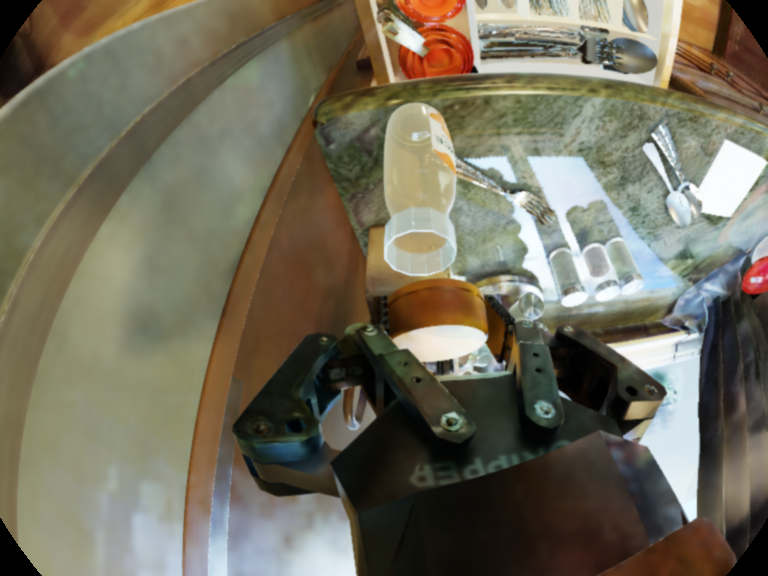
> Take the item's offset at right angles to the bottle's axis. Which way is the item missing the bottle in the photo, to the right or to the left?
It's missing it to the right.
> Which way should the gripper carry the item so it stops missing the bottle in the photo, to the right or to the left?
It should carry it to the left.
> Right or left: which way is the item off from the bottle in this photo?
It's off to the right.
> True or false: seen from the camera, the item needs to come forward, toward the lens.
False
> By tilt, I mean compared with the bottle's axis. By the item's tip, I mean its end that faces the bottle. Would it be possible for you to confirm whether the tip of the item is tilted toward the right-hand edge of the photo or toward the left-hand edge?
It is tilted toward the left-hand edge.
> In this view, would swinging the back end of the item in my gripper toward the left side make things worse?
No
